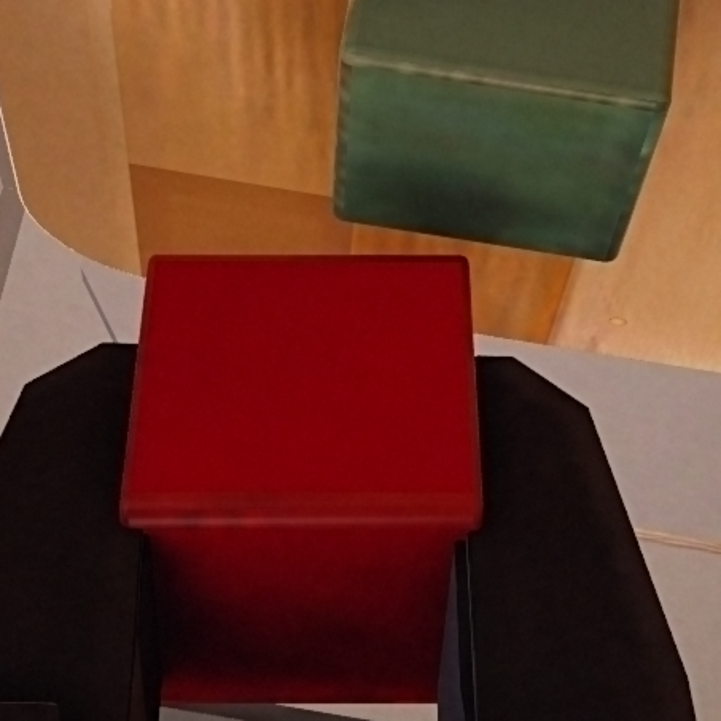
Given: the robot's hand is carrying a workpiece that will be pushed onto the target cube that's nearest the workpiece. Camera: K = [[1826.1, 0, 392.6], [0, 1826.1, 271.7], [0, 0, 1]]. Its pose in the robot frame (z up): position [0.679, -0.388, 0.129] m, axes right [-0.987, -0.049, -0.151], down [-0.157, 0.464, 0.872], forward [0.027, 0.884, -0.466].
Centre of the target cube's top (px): (487, 170)
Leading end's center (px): (311, 357)
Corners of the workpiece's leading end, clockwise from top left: (148, 245), (468, 246), (454, 455), (171, 455)
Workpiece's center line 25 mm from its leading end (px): (305, 580)
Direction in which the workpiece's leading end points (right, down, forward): [-0.01, -0.72, 0.69]
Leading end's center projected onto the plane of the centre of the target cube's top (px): (342, 196)
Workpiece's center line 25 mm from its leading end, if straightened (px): (262, 611)
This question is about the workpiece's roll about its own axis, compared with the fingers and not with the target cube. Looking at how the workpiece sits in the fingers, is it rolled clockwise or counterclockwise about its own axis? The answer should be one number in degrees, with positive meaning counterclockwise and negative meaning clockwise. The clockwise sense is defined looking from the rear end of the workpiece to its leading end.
1
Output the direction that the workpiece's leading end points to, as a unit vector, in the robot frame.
[0.15, 0.27, -0.95]
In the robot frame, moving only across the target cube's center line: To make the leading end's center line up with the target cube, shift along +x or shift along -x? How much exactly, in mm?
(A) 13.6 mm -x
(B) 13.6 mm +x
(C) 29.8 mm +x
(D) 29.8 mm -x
A
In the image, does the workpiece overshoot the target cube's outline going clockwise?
No.
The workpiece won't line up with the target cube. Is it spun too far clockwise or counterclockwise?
It's spun 3° too far counterclockwise.
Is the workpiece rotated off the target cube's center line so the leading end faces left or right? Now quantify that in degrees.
Left, 8°
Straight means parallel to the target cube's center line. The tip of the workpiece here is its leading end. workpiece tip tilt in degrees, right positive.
-8
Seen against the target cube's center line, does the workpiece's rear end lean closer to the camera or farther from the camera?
Closer
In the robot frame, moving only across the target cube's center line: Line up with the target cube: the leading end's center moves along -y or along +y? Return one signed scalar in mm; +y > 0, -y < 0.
-9.1
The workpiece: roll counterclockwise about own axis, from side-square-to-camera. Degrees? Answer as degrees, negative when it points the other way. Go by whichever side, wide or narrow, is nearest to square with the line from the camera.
2
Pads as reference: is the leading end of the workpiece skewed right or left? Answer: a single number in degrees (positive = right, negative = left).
-1
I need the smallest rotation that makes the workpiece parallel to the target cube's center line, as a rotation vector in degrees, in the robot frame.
[-16, 8, 0]
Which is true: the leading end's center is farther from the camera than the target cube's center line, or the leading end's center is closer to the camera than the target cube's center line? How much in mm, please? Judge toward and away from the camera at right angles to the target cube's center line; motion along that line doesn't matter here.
Farther, 9.5 mm
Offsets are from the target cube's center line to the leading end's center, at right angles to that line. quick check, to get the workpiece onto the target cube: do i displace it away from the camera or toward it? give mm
toward the camera, 9.5 mm
